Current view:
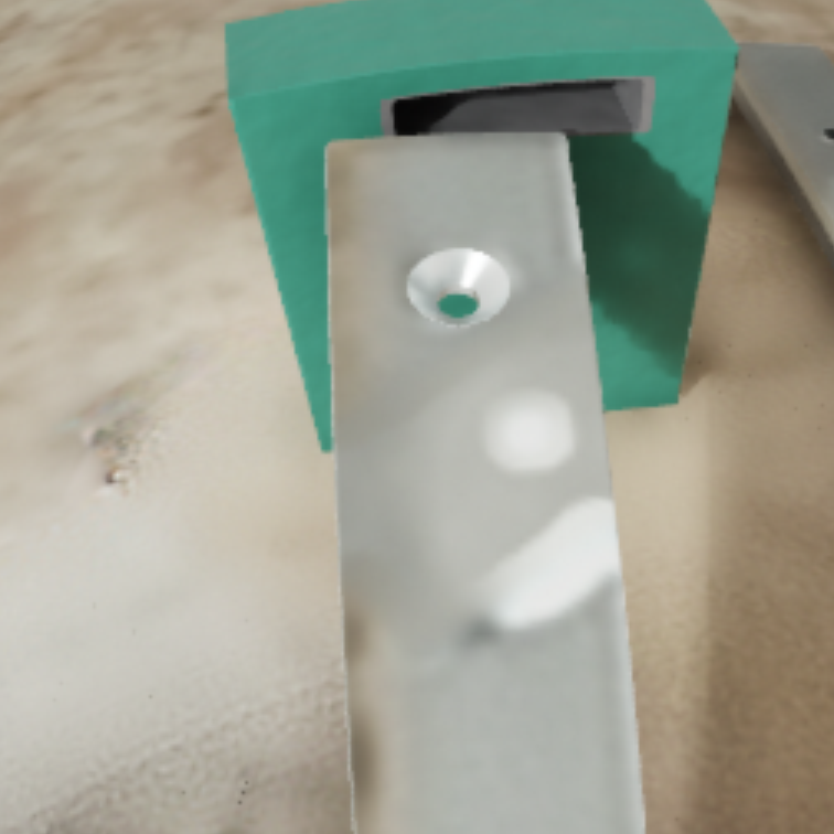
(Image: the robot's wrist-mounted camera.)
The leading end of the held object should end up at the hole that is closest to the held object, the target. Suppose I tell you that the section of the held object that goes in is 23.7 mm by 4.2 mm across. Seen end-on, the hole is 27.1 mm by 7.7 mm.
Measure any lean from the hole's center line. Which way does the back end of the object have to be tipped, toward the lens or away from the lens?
Toward the lens

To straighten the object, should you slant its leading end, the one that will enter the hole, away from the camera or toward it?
away

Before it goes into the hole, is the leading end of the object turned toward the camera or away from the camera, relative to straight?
toward

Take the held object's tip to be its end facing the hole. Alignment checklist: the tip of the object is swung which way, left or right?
right

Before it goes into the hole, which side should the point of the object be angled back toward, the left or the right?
It should be angled back toward the left.

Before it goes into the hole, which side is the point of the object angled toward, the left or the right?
It's angled toward the right.

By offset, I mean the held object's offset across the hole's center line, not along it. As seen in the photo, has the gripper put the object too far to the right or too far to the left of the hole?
It has put it too far to the left.

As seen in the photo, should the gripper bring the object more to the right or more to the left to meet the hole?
It should bring it more to the right.

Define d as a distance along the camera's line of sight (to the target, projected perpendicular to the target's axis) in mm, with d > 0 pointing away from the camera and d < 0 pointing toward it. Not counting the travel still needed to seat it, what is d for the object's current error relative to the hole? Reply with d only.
-4.8

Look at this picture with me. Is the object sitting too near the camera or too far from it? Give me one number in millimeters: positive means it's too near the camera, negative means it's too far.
+4.8 mm

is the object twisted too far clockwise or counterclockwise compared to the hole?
clockwise

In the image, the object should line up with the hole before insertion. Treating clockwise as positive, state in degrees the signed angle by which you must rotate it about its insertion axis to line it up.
-3°
